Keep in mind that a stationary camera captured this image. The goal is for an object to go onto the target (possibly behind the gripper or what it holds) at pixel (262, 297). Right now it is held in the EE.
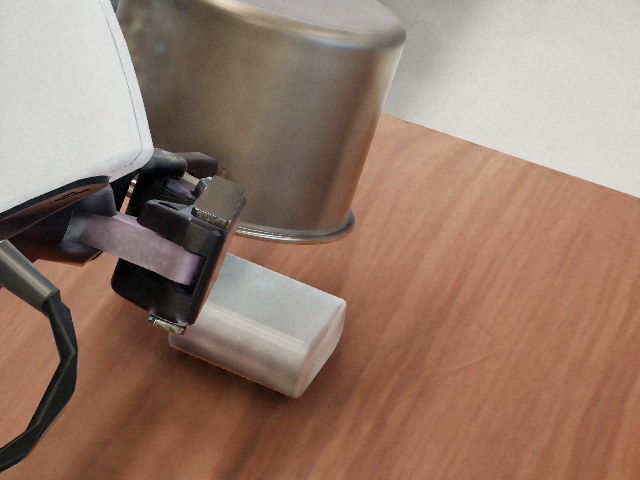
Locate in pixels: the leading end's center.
(211, 183)
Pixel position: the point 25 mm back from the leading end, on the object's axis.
(233, 112)
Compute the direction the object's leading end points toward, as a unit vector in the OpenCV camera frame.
[-0.31, 0.91, 0.29]
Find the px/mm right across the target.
3.0
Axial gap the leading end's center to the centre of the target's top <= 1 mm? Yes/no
No
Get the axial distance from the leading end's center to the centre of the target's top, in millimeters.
38.7
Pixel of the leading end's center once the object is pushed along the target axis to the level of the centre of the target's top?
(200, 273)
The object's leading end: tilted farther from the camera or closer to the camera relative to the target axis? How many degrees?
22.1 degrees closer
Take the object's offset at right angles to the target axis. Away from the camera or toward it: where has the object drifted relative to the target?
Away from it
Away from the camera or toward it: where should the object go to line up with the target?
Toward it
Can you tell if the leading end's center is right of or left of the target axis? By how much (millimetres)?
21.4 mm left
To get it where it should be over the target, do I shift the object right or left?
right
